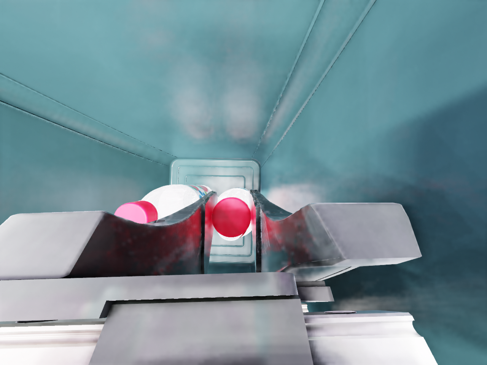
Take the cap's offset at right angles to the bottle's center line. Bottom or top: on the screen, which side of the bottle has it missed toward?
top

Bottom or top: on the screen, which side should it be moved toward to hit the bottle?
bottom

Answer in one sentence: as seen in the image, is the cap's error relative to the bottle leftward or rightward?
Its error is rightward.

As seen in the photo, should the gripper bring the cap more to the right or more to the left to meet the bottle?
It should bring it more to the left.
